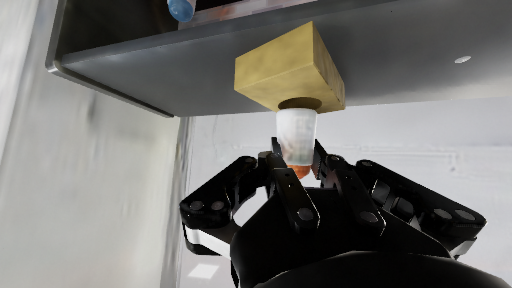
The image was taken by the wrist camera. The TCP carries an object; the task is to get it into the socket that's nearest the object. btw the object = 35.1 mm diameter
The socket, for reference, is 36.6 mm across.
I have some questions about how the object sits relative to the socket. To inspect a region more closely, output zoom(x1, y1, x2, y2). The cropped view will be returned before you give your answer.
zoom(230, 80, 350, 200)
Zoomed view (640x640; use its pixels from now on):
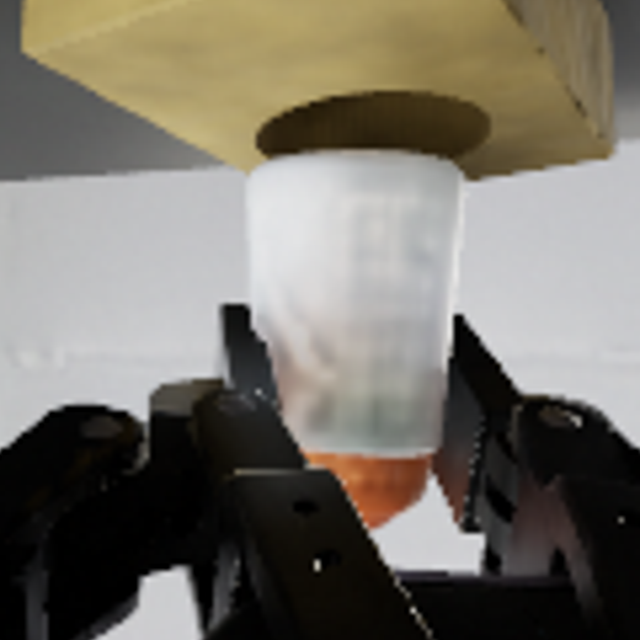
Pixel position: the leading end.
(354, 168)
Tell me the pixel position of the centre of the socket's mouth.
(370, 138)
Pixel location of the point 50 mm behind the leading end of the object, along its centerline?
(343, 468)
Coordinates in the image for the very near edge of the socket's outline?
(371, 91)
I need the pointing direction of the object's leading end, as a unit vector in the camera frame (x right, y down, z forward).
[0.04, -1.00, 0.00]
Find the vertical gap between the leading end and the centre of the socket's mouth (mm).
3 mm
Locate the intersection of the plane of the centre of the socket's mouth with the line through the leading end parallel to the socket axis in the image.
(354, 151)
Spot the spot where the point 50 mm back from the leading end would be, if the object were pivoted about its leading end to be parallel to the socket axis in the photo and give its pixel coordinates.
(356, 471)
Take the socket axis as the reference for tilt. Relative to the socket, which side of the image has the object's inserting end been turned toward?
Right
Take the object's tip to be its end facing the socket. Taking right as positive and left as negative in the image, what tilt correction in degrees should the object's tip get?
-2.6°
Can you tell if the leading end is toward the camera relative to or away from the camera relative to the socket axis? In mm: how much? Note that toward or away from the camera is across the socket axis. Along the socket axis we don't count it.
Hard to tell from this view: somewhere between 2 mm away and 13 mm away. A closer look or another angle would help.
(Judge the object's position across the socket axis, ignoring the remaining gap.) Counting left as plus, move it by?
-3 mm
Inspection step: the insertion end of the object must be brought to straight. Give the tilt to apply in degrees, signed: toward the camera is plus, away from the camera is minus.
-8.1°
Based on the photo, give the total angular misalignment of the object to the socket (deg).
8.5°
